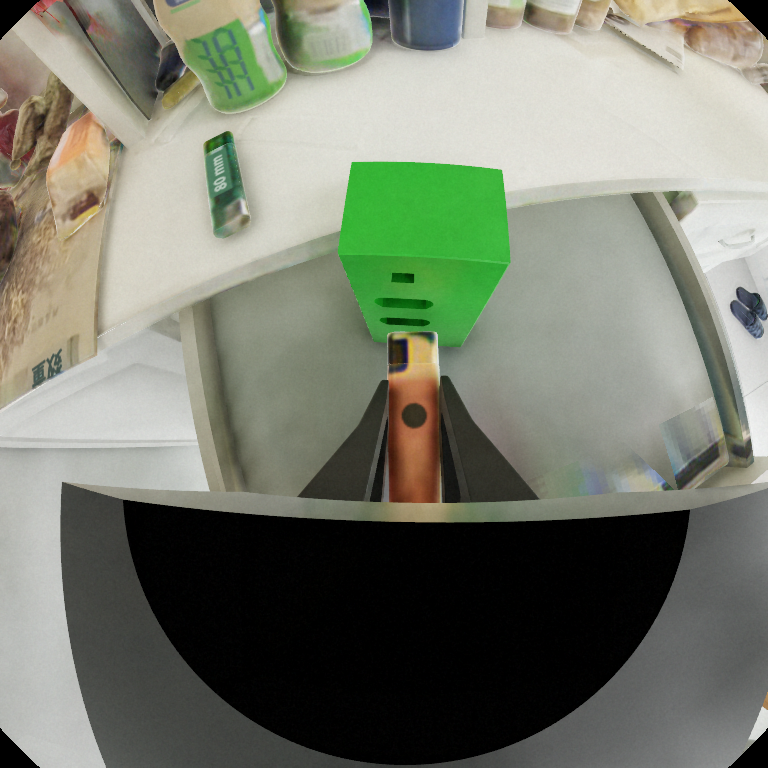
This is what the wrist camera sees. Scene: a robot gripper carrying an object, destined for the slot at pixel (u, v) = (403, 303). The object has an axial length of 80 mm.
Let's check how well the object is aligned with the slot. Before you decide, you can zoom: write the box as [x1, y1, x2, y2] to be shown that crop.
[250, 210, 570, 530]
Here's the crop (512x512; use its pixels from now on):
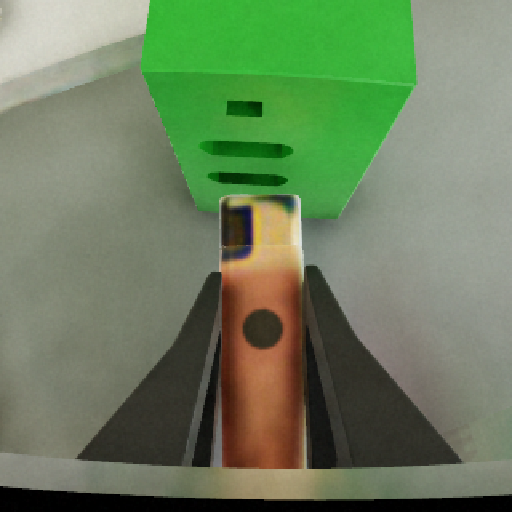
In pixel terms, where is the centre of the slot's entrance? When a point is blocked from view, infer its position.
x=246, y=149
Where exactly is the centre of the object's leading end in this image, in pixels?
x=259, y=197
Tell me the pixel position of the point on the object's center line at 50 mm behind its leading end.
x=263, y=379
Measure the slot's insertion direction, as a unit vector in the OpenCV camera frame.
[0.07, -0.99, 0.12]
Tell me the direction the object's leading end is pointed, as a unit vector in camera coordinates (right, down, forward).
[-0.01, -0.99, 0.11]
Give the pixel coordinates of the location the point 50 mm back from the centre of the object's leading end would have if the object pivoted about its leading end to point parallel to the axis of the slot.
x=247, y=378
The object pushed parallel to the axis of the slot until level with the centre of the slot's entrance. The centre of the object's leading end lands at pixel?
x=261, y=165
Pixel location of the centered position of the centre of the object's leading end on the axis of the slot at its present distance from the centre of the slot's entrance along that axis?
x=243, y=183
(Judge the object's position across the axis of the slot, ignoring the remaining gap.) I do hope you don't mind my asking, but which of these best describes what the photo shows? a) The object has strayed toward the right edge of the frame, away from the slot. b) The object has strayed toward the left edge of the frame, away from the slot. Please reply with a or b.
a
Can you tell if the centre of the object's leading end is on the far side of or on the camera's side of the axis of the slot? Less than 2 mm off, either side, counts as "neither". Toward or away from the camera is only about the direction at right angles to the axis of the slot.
far side
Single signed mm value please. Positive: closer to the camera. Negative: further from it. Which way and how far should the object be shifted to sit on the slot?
12.2
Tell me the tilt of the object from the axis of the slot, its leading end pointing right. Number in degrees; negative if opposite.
-5
